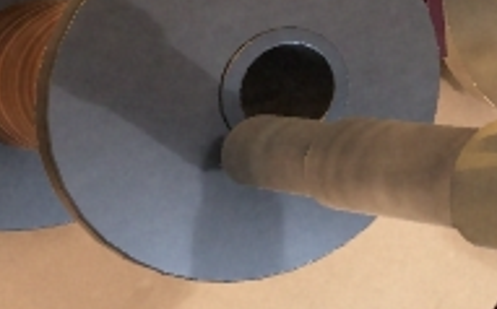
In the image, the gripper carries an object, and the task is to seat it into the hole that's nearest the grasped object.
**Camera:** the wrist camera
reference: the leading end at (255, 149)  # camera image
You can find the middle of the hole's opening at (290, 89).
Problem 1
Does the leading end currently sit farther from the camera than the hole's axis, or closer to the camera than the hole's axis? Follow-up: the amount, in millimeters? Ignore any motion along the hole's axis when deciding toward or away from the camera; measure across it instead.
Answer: closer, 4.8 mm
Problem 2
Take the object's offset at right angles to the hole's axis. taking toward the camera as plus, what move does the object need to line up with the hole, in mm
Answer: -4.8 mm
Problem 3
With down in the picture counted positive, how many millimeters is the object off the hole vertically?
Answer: 9.0 mm
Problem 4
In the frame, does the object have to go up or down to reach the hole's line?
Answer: It has to go up in the frame.
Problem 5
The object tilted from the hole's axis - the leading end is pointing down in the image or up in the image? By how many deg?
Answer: 0°
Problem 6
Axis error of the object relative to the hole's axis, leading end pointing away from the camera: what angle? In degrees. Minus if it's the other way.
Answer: 1
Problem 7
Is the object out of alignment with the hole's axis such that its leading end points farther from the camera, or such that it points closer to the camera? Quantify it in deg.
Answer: farther, 1°
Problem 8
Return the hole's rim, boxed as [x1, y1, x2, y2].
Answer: [240, 44, 334, 135]
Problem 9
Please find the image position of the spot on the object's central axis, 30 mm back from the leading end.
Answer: (409, 170)
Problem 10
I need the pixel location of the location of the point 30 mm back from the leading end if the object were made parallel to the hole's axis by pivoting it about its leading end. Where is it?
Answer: (412, 167)
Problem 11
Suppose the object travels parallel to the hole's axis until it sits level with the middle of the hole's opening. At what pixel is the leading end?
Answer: (242, 148)
